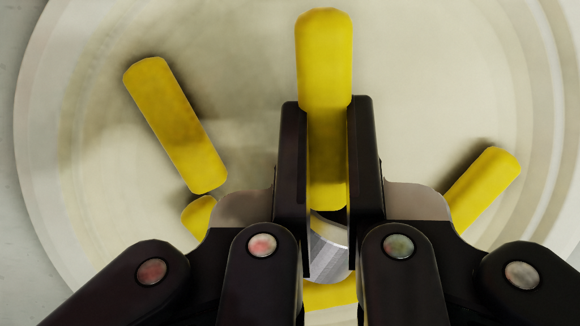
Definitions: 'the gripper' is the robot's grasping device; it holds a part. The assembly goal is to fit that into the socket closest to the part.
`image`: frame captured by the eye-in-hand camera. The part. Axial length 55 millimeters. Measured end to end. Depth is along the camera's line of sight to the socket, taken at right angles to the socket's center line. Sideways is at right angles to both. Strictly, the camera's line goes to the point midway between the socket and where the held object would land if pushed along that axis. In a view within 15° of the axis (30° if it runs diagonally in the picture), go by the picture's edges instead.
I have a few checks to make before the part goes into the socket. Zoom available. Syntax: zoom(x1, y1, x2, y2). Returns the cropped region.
zoom(230, 40, 460, 270)
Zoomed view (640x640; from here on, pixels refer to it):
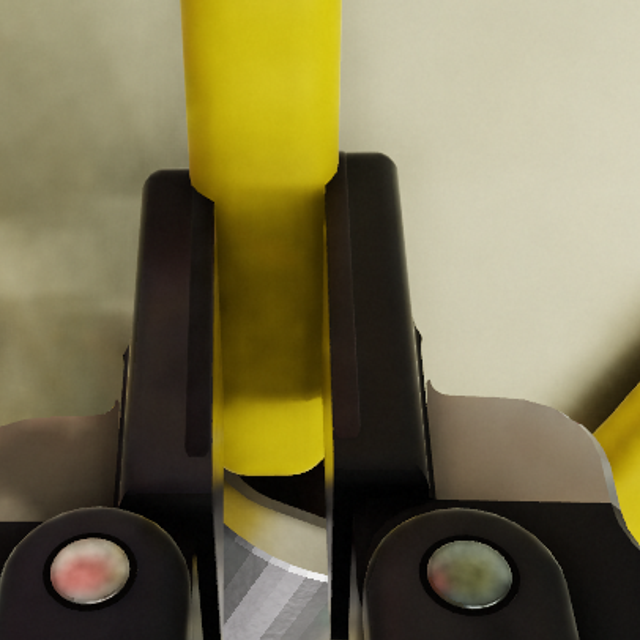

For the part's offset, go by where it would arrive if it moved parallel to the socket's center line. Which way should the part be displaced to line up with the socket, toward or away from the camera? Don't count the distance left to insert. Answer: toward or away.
away

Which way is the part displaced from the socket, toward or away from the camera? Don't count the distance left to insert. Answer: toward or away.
toward

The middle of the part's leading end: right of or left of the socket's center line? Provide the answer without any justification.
Left

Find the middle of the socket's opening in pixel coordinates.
(294, 464)

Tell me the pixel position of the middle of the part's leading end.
(268, 458)

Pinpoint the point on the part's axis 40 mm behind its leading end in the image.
(262, 94)

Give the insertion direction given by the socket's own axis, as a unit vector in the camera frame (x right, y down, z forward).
[-0.41, 0.72, 0.56]

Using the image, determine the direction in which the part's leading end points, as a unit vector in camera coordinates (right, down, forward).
[0.06, 0.80, 0.60]

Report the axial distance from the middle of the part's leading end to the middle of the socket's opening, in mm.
1.7 mm

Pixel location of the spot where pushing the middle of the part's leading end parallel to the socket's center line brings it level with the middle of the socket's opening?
(260, 469)

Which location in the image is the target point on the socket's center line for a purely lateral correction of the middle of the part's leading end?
(302, 452)
